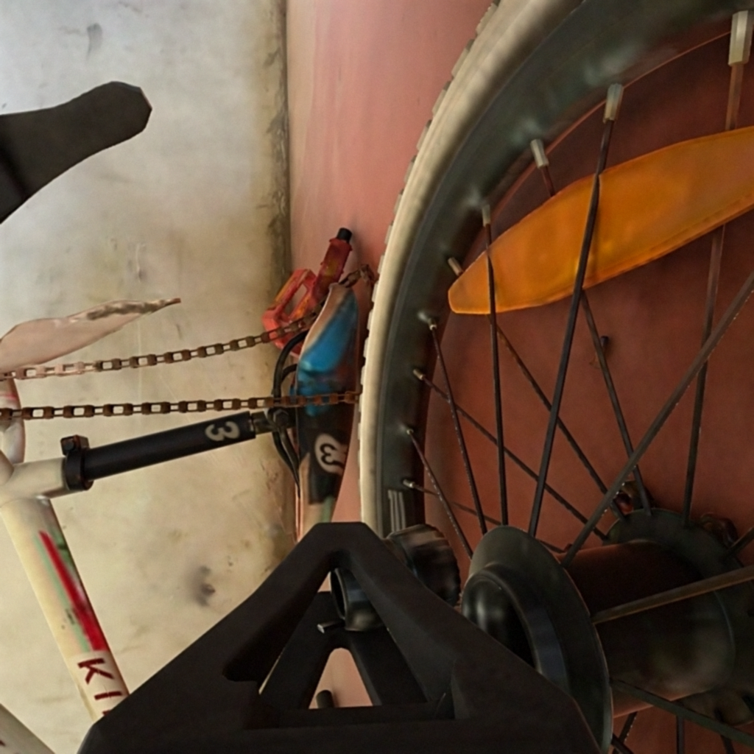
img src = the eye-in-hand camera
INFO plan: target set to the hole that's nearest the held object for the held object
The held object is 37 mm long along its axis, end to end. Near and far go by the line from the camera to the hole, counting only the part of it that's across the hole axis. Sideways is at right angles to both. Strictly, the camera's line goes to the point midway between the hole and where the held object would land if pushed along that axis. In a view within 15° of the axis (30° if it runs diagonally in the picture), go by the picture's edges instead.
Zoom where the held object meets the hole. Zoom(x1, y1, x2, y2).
zoom(200, 314, 640, 754)
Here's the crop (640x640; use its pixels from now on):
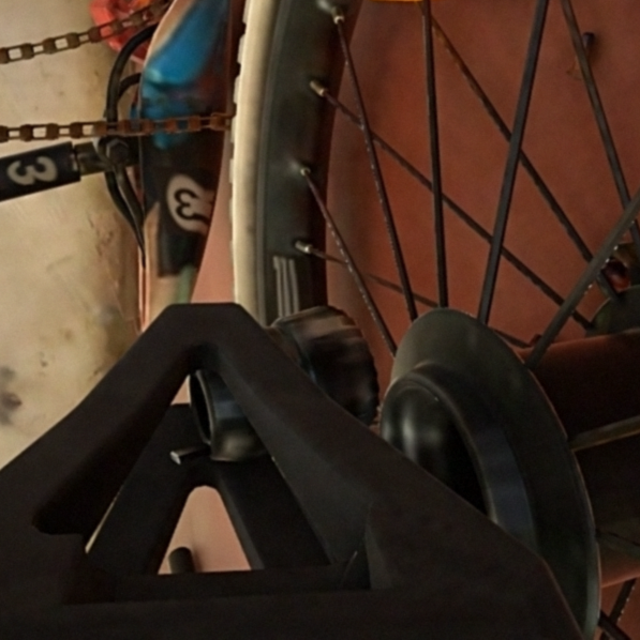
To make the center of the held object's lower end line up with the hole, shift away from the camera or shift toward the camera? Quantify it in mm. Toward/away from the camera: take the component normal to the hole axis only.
5.7 mm toward
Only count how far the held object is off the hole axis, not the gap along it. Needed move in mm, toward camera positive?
5.7 mm
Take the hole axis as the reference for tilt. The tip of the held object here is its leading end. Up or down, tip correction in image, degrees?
Down 6°
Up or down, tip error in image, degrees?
Up 6°
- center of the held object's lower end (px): (352, 364)
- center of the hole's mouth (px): (427, 488)
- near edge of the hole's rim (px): (478, 488)
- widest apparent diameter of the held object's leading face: 127 px
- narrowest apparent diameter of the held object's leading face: 48 px
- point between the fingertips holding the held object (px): (203, 359)
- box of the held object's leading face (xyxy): [325, 304, 383, 427]
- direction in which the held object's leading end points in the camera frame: [0.93, -0.12, 0.36]
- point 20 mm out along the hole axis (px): (323, 512)
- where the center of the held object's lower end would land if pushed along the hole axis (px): (382, 359)
